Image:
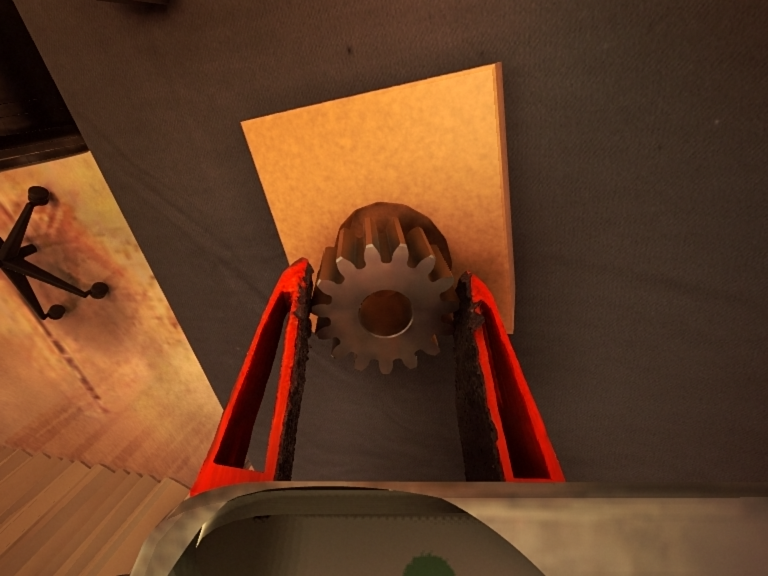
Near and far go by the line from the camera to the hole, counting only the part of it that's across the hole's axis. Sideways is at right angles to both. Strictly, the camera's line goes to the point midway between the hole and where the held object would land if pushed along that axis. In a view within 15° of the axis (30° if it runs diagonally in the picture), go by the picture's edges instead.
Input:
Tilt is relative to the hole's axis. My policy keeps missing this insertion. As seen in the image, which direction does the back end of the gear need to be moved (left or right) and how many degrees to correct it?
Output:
Left, 15.7 degrees
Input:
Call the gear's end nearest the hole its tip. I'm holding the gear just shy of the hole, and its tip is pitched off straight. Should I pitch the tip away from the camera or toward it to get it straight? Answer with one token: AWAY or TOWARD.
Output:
TOWARD
